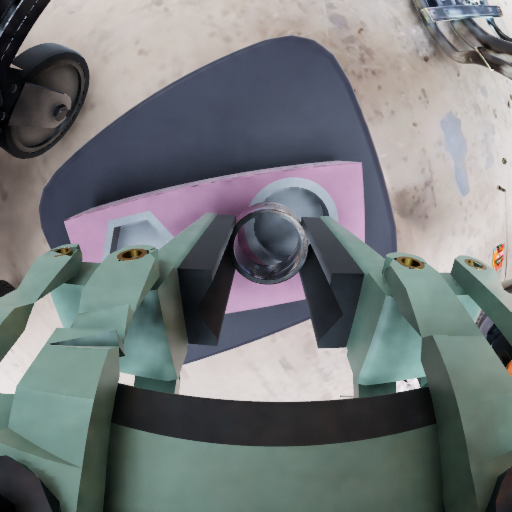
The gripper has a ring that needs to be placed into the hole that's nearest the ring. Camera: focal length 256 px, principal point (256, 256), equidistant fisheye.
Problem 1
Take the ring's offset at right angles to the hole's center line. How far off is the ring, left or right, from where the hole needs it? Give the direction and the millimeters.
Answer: 11 mm left

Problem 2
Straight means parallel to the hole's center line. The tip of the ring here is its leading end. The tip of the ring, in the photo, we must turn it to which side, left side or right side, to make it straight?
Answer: left

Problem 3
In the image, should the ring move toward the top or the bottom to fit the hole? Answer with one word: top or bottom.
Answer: top

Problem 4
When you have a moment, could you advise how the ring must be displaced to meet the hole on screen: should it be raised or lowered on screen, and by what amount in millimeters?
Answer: Raised, 3 mm

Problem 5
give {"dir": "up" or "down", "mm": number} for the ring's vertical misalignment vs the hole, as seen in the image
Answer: {"dir": "down", "mm": 3}
